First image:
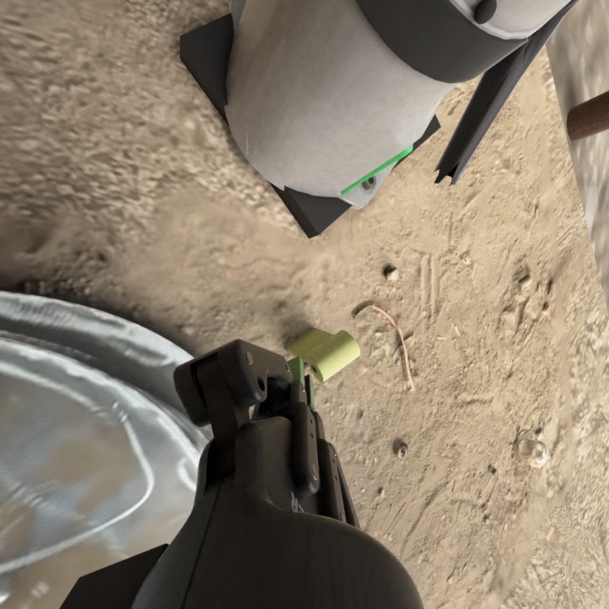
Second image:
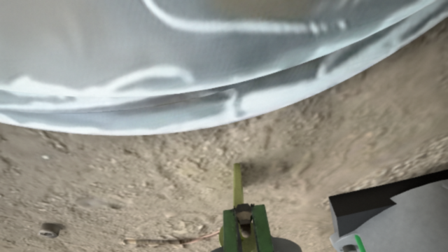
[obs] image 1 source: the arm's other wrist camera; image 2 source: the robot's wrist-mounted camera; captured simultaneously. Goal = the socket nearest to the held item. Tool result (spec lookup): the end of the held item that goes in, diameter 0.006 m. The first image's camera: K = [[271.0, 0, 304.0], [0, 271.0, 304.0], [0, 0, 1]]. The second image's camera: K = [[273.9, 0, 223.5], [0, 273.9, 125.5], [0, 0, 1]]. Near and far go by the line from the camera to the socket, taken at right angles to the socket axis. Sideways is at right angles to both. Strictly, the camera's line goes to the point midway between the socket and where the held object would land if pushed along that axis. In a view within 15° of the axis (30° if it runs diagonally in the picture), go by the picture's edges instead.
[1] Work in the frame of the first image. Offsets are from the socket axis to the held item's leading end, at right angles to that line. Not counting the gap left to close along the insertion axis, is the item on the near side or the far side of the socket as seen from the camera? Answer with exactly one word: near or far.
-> near

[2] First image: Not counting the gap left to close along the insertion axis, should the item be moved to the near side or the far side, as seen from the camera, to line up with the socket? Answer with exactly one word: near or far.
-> far

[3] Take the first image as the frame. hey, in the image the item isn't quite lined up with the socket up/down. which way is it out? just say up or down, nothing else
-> up

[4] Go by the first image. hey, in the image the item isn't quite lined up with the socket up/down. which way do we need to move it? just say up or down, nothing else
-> down
